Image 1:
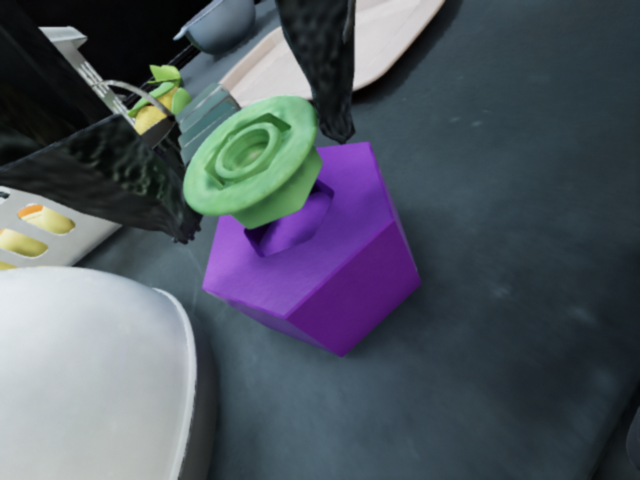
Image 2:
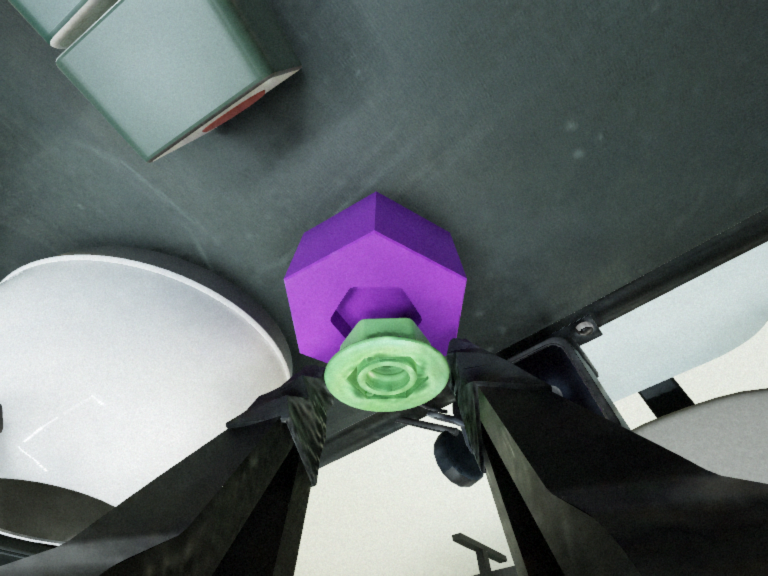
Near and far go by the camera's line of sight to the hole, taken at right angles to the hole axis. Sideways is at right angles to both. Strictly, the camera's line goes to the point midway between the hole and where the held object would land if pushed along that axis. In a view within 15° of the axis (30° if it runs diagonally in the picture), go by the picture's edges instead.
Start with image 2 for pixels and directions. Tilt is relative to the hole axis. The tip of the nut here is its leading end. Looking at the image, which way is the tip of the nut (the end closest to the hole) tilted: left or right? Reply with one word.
left
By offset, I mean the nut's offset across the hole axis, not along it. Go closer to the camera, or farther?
Closer.
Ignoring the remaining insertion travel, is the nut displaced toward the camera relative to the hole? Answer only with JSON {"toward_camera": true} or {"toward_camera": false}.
{"toward_camera": false}
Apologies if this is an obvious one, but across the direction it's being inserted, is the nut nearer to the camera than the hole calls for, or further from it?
further
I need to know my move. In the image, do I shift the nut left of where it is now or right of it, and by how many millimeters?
Left of it, 3.0 mm
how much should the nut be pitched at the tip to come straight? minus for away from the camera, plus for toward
-5.5°
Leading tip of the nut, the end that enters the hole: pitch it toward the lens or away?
Away
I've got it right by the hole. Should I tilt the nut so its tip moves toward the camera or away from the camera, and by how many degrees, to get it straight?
Tip away from the camera, 5.5°
